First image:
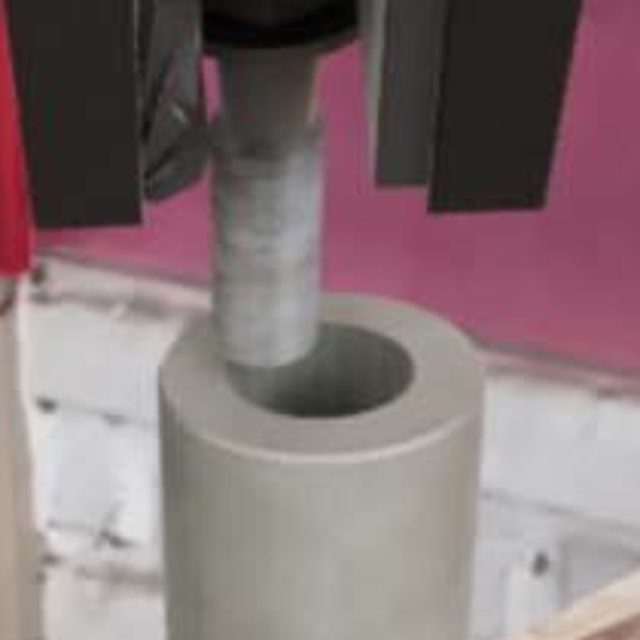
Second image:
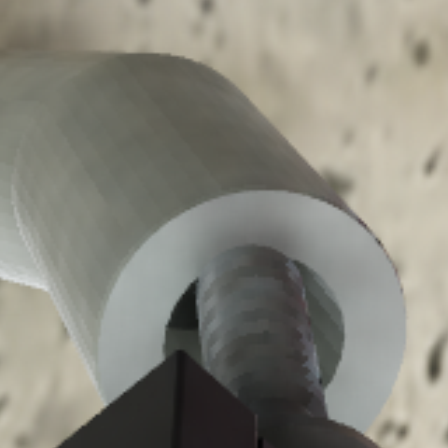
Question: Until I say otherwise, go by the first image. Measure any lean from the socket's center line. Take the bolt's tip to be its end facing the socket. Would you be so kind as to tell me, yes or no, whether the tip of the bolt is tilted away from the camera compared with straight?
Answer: Yes
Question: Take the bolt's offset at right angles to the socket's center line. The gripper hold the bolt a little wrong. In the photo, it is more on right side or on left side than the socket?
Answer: Left side
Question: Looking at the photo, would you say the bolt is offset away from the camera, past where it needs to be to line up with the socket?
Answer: Yes
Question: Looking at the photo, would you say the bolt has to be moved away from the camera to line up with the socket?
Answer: No
